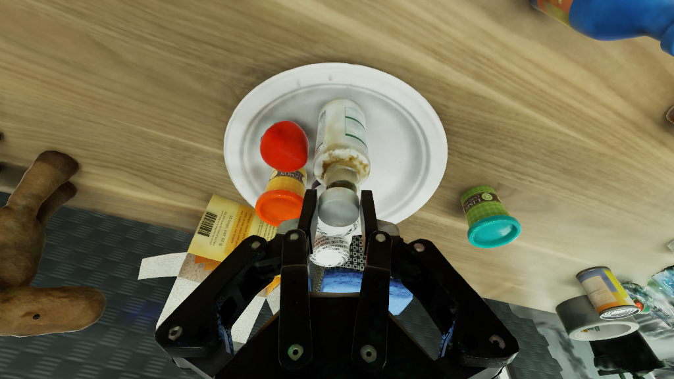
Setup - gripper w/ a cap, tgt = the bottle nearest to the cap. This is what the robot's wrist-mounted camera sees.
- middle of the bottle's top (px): (341, 190)
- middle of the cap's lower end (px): (338, 201)
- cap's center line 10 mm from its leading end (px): (338, 213)
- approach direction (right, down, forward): [0.02, -0.72, 0.70]
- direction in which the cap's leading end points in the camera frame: [0.02, -0.69, 0.73]
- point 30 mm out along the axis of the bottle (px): (341, 226)

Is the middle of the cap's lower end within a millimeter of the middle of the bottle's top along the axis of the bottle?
no
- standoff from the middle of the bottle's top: 10.3 mm
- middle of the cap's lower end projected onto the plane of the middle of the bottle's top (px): (339, 190)
